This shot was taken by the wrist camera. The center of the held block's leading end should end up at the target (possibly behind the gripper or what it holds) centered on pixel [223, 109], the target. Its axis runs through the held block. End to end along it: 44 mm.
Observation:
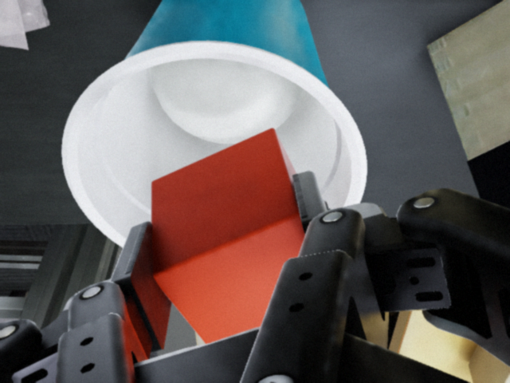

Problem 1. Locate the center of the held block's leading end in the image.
(238, 201)
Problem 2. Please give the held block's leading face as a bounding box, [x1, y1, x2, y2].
[150, 125, 319, 265]
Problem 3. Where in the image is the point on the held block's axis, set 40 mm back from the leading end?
(254, 285)
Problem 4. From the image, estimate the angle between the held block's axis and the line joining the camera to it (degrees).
38.4 deg
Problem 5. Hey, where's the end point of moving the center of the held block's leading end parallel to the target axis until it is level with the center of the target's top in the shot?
(244, 126)
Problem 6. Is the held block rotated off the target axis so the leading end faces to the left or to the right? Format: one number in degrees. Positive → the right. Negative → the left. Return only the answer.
-9.0
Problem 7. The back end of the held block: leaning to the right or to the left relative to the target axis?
Right
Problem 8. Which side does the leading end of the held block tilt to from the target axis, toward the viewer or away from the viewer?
Away
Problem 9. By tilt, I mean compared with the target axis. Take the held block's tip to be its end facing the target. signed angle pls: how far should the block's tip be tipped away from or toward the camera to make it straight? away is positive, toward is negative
-6.1°
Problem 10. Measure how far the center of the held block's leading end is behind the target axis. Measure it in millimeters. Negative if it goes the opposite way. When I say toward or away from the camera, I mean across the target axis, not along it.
+6.8
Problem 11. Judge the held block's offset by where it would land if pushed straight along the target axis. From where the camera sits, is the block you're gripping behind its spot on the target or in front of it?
Behind
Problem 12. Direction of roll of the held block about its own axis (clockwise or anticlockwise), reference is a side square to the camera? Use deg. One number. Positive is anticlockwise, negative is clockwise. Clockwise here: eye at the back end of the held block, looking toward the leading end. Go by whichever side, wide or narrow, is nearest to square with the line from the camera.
+16.2
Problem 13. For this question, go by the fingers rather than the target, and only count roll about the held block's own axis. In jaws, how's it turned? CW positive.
-7.1°
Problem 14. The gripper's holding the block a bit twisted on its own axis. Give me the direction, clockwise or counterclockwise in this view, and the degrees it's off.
Counterclockwise, 7.1°
